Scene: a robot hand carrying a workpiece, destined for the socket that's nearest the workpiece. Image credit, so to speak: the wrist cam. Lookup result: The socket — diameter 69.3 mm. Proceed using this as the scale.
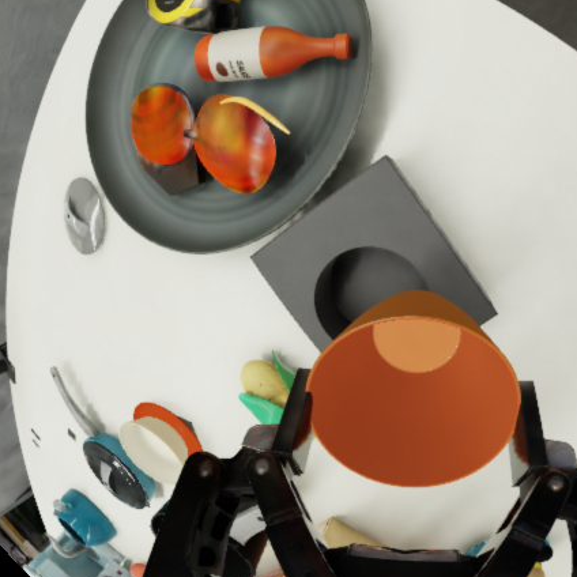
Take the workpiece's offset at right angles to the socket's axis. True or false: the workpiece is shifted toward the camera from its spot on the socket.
False

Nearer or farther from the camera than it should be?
farther

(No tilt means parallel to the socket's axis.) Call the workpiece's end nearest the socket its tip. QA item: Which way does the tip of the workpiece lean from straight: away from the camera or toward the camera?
The tip leans 2° away from the camera.

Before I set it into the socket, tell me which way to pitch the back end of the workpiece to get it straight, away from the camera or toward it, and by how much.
Away from the camera by 2°

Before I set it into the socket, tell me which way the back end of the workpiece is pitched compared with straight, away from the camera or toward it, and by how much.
Toward the camera by 2°

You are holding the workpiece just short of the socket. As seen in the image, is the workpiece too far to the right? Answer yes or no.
Yes
